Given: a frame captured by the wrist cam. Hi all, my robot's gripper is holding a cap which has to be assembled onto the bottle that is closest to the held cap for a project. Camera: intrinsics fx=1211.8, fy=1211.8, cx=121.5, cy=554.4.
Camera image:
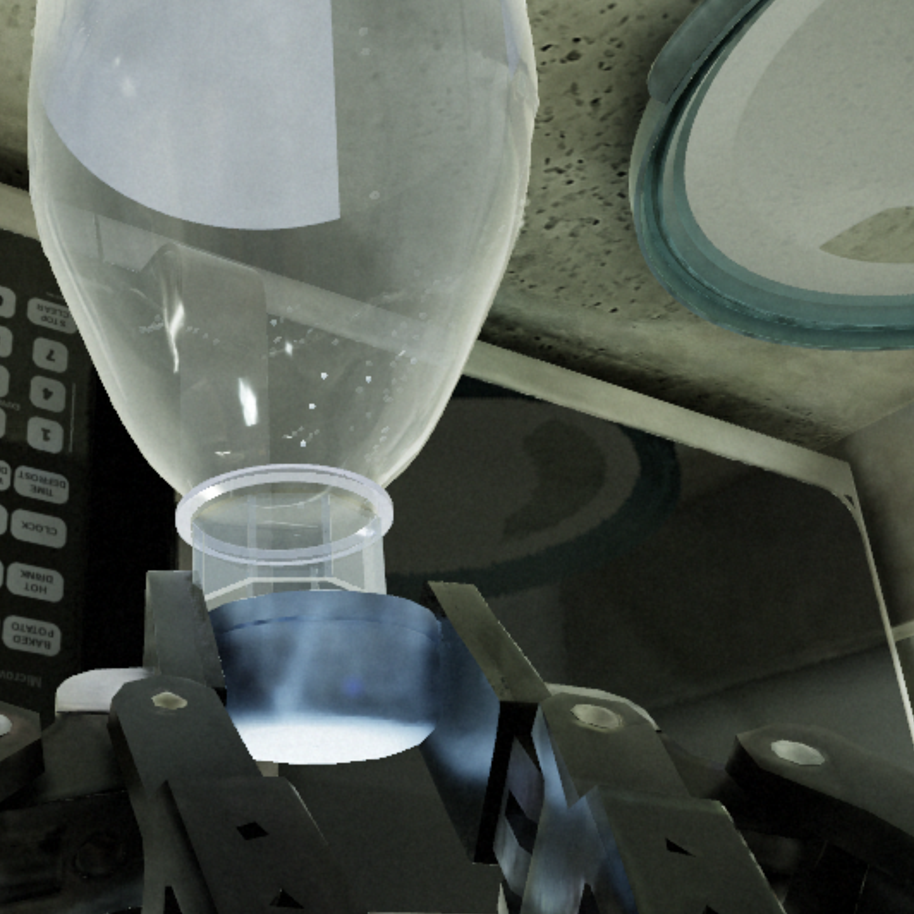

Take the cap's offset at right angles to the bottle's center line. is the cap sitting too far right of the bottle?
yes
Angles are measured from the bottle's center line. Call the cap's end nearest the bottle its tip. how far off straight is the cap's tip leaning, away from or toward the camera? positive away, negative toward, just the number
-3.5°
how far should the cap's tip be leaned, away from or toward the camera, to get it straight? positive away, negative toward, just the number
+3.5°
